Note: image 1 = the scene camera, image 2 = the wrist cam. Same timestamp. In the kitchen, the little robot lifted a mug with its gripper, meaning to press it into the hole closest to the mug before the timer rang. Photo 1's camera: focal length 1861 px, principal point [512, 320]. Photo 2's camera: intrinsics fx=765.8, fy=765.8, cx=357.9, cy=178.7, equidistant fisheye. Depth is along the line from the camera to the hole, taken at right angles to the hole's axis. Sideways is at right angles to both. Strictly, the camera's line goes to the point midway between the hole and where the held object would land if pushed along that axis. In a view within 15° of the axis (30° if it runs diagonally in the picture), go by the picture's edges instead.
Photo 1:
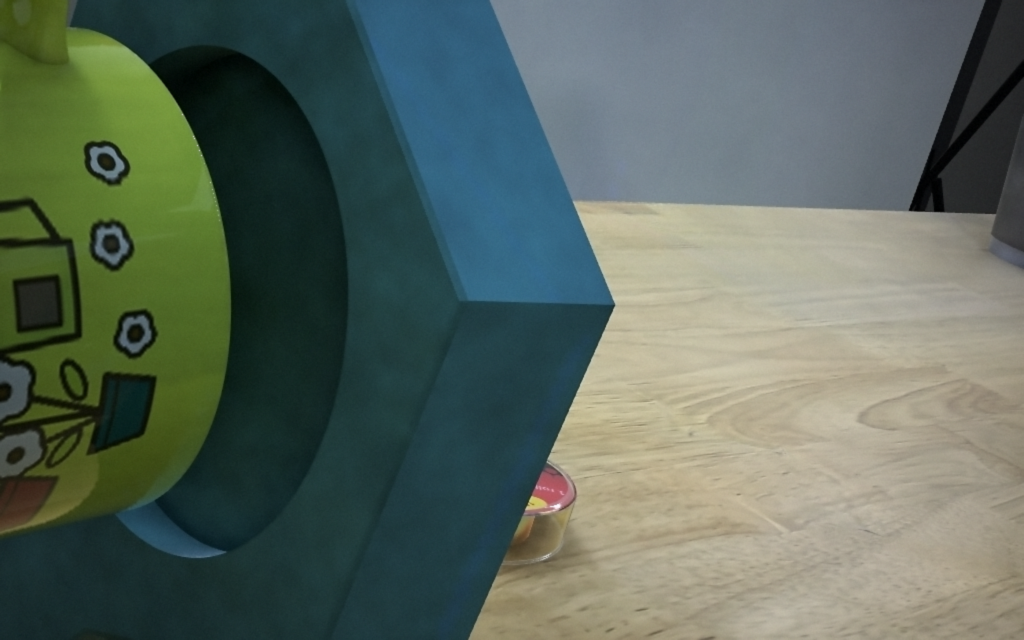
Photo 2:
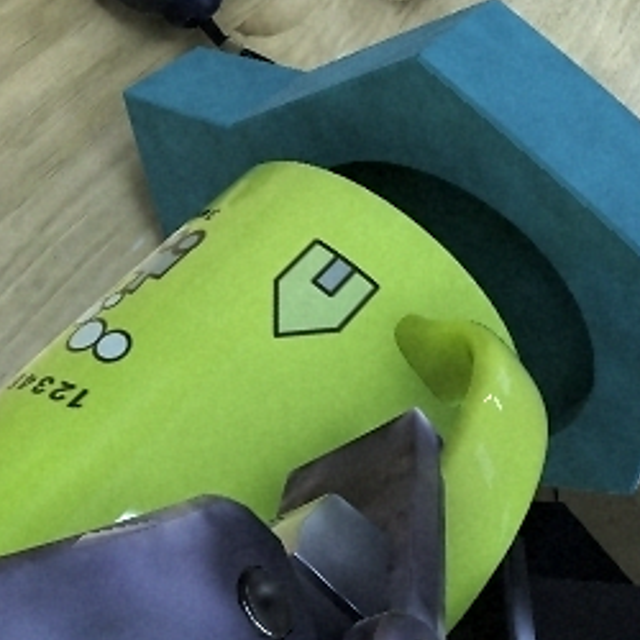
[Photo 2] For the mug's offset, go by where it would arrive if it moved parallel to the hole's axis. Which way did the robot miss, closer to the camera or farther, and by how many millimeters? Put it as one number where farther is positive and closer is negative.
-5.1 mm
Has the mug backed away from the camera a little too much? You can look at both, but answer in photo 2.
No
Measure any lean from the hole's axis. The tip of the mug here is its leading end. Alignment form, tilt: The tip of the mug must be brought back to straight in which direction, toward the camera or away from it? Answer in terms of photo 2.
The tip must be brought back 8° away from the camera.
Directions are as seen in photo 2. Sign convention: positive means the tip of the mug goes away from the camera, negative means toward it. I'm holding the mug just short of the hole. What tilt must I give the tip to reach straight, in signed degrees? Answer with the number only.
8
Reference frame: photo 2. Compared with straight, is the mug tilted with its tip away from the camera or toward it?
It's tilted with its tip toward the camera.
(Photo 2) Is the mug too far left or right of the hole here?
left
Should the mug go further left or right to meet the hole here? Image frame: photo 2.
right
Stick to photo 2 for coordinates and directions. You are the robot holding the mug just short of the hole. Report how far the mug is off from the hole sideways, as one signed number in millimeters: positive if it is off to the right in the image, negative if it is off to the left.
-12.2 mm
